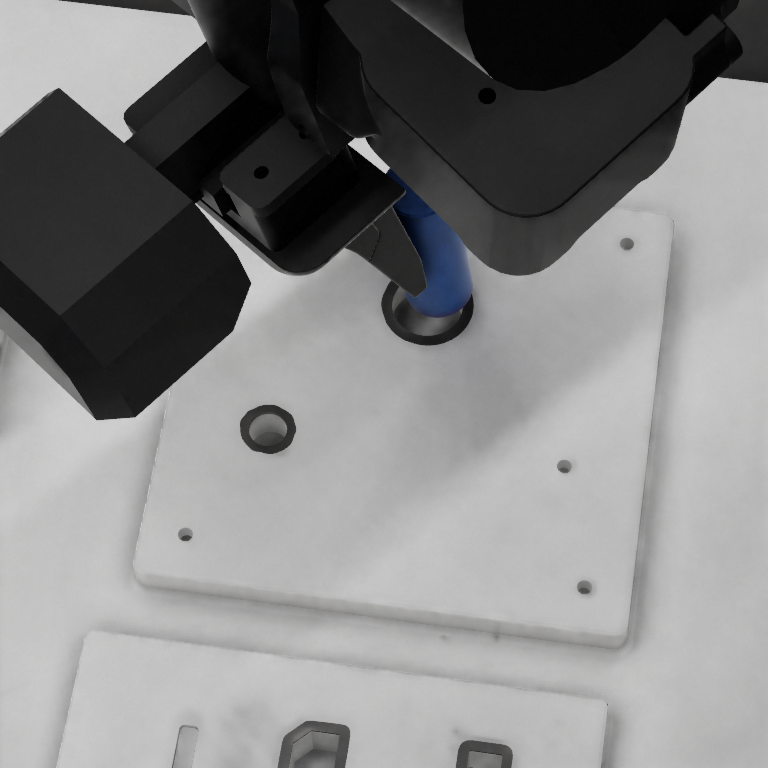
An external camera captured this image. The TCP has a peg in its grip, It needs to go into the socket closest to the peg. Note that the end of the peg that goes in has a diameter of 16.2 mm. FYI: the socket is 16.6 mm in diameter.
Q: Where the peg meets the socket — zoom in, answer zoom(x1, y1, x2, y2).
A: zoom(310, 110, 560, 360)
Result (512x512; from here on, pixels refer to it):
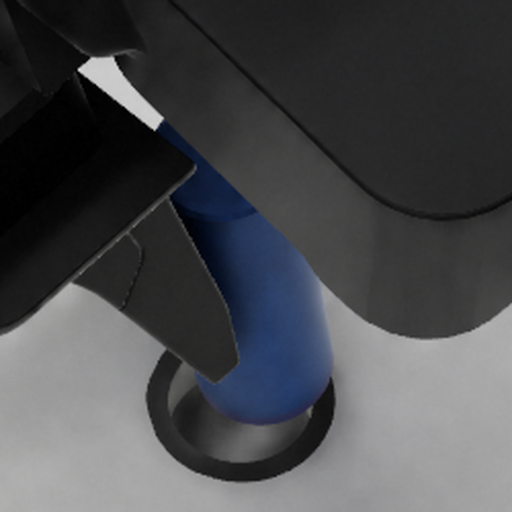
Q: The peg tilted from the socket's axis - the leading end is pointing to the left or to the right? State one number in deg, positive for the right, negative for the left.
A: 6
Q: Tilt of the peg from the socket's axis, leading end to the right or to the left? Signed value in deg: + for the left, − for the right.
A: -6
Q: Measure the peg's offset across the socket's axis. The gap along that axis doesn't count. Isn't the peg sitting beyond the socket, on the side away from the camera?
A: Yes
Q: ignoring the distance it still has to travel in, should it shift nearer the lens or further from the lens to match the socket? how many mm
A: nearer the lens, 3.4 mm
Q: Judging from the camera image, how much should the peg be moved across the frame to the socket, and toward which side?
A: 2.7 mm toward the left
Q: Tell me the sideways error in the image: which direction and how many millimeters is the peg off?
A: Right, 2.7 mm
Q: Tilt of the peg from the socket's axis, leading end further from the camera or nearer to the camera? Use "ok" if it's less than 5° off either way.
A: ok
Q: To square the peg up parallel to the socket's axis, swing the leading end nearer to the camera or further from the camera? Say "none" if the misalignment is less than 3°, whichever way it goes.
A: nearer
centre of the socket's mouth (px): (240, 399)
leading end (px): (264, 364)
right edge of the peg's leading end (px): (334, 362)
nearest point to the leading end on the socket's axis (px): (240, 390)
